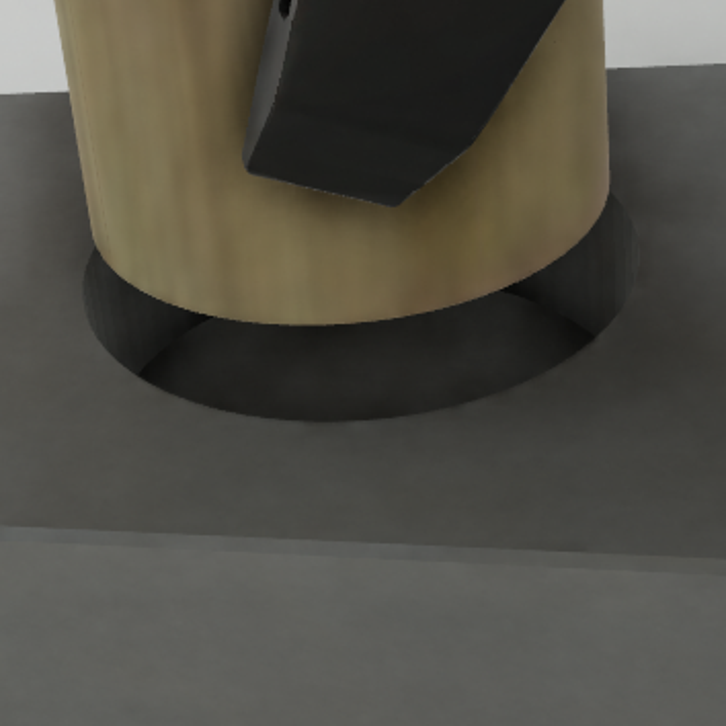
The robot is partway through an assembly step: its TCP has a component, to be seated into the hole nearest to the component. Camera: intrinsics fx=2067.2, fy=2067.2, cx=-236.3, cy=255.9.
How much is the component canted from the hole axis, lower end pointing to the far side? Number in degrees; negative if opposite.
-3
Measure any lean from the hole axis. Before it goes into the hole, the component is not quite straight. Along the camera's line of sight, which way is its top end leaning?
Away from the camera
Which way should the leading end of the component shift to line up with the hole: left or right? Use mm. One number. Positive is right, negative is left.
0
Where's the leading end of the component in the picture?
(341, 197)
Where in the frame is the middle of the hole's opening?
(349, 259)
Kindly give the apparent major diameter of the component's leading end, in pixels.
517 px
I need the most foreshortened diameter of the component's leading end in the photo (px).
235 px
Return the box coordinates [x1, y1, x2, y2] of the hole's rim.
[83, 126, 639, 422]
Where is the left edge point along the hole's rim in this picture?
(82, 284)
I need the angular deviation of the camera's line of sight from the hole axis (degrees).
57°
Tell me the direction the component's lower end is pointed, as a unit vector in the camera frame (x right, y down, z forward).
[0.22, 0.87, 0.45]
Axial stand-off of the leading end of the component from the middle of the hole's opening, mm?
5 mm
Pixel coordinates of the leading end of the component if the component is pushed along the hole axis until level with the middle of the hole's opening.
(348, 263)
